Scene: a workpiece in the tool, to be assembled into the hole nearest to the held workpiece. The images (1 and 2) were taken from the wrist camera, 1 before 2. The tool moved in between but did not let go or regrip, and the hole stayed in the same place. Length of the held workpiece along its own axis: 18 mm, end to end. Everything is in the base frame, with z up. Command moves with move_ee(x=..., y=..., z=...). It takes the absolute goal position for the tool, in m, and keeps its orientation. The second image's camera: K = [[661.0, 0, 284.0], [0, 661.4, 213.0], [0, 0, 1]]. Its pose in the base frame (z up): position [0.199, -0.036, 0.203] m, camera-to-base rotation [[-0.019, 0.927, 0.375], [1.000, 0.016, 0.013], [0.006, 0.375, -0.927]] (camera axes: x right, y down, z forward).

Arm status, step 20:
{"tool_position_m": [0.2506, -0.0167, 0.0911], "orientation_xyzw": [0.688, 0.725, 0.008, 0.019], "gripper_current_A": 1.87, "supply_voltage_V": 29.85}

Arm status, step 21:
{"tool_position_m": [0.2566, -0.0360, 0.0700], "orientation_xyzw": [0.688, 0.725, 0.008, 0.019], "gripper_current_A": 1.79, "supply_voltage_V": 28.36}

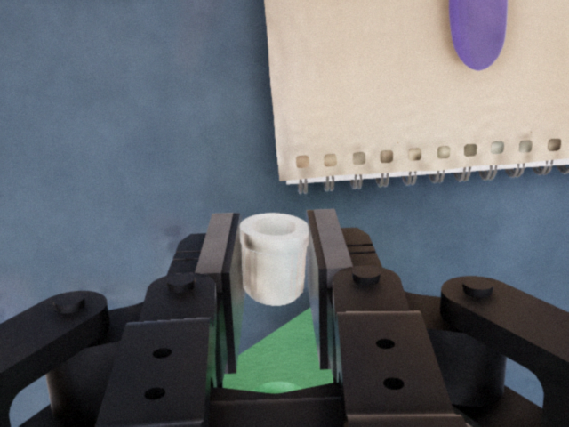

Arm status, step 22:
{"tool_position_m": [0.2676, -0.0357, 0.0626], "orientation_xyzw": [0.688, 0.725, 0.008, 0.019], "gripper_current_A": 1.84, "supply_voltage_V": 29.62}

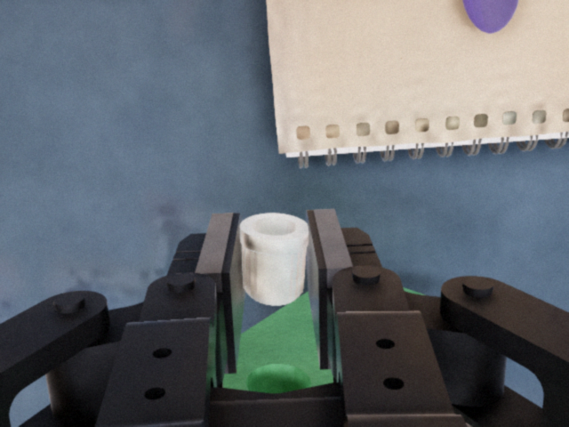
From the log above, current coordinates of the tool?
[0.2676, -0.0357, 0.0626]
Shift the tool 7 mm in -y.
move_ee(x=0.2676, y=-0.0427, z=0.0626)
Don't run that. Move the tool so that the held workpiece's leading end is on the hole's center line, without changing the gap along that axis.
move_ee(x=0.2676, y=-0.0340, z=0.0651)
